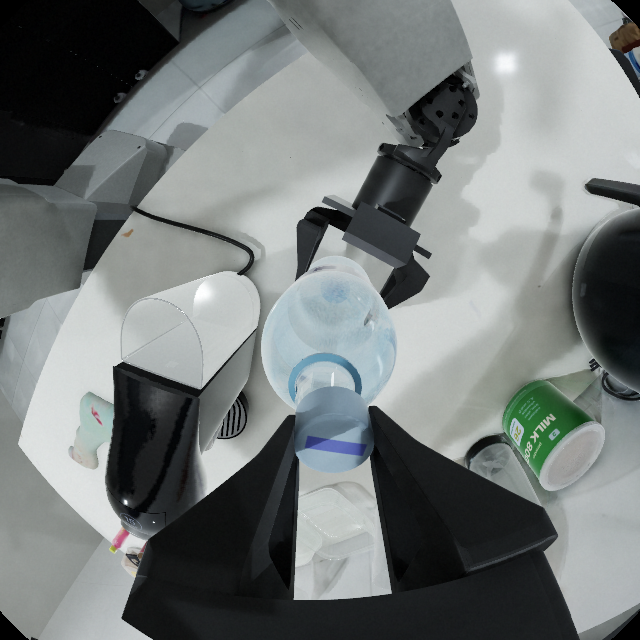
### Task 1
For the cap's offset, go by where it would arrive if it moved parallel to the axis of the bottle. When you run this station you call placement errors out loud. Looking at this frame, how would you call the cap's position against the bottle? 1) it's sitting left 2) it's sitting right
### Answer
2

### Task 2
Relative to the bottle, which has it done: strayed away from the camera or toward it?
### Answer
away

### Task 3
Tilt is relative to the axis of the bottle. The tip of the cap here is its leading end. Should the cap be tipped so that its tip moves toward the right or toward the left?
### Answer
Its tip should move toward the right.
